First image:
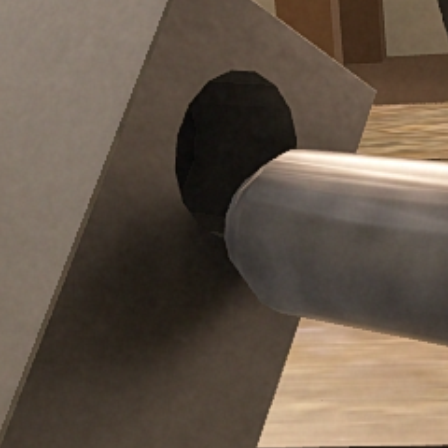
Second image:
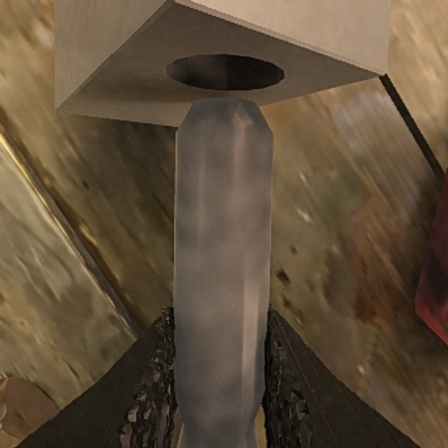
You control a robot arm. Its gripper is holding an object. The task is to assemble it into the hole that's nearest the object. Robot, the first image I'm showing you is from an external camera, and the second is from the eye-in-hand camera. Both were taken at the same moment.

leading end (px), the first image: [258, 225]
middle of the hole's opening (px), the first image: [238, 154]
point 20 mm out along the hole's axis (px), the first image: [339, 164]
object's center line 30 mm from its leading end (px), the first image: [417, 248]
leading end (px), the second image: [225, 101]
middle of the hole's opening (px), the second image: [225, 75]
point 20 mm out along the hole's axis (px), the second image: [223, 170]
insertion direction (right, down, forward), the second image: [0.03, -1.00, -0.06]
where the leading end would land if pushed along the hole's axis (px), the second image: [226, 88]
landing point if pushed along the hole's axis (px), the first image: [244, 223]
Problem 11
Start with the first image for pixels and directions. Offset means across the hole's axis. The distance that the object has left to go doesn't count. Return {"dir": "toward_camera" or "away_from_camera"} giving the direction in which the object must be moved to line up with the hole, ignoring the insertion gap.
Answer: {"dir": "toward_camera"}
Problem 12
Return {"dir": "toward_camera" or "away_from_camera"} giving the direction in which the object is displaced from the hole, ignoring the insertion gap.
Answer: {"dir": "away_from_camera"}
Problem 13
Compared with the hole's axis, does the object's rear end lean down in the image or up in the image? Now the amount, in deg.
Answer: up, 0.4°
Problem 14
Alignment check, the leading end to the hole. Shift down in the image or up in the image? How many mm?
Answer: up, 10 mm
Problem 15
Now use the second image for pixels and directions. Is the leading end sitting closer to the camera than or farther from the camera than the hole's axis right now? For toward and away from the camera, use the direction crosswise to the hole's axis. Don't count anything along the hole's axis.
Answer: farther
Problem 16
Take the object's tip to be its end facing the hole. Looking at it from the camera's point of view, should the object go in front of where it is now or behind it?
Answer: front
